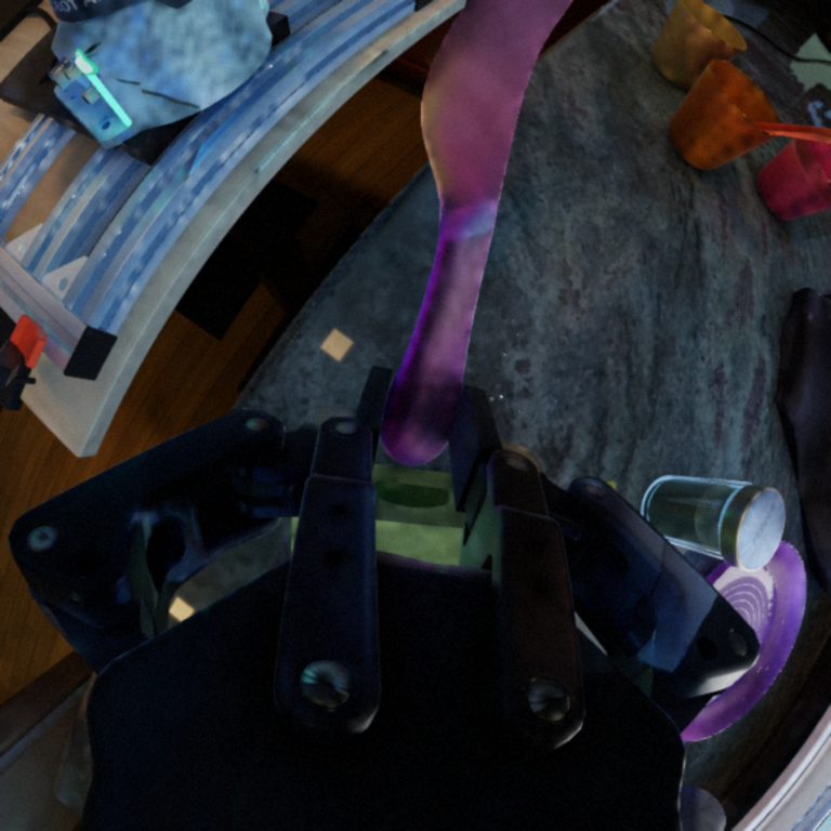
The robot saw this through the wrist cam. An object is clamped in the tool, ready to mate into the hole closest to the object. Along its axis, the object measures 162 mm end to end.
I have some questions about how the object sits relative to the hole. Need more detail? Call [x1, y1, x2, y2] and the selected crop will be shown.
[200, 180, 600, 580]
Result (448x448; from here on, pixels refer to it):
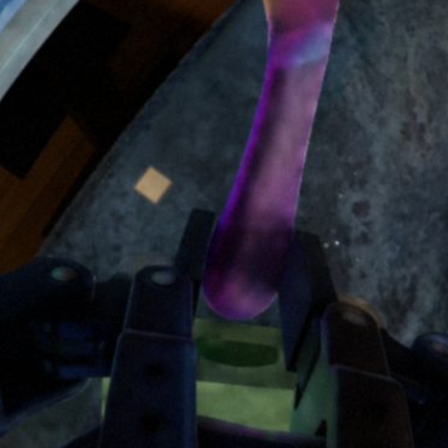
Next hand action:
Tilt the object's tail end 10° away from the camera, pivoting on its leading end. Move the object 4.2 mm right. Then push it straight in.
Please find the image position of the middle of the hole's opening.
(237, 353)
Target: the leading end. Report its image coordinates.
(235, 312)
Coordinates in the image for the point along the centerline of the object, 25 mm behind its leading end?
(250, 249)
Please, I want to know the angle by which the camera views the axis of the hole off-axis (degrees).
51
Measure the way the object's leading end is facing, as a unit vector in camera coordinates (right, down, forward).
[-0.18, 0.77, 0.62]
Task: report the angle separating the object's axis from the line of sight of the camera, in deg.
46
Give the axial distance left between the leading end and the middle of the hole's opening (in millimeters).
17.0
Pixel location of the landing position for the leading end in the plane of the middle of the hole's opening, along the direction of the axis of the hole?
(224, 353)
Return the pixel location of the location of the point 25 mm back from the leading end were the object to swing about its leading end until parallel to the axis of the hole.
(252, 241)
